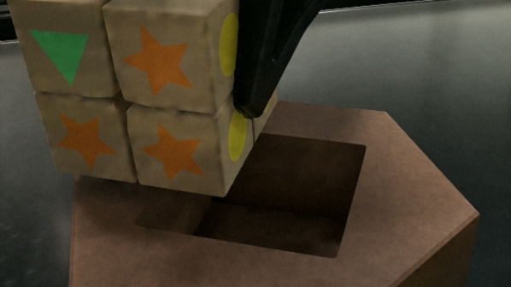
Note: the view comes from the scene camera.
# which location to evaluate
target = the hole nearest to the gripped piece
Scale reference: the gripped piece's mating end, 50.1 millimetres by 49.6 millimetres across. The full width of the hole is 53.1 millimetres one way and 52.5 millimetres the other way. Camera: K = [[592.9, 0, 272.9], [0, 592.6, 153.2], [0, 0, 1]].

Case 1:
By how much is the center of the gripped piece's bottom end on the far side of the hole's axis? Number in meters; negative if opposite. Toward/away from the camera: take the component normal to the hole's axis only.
0.0186
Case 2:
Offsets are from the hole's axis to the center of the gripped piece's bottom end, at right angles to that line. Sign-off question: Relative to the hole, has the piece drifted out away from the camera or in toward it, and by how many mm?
Out away from the camera, 18.6 mm
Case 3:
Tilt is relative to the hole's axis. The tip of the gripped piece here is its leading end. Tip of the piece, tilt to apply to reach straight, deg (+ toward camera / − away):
2.1°
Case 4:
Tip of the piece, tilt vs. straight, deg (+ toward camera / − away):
-2.1°
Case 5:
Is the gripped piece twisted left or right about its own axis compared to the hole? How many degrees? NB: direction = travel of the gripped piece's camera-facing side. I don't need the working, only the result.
Left, 0.8°
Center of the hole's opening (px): (260, 181)
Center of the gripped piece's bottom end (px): (175, 137)
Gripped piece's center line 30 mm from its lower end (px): (161, 43)
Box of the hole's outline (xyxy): [130, 125, 367, 259]
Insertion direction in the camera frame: [0.02, 0.85, 0.53]
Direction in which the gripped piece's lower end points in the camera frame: [0.03, 0.83, 0.56]
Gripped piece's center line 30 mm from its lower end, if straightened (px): (163, 41)
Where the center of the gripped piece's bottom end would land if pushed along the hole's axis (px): (177, 153)
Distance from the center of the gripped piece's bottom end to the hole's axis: 0.0297 m
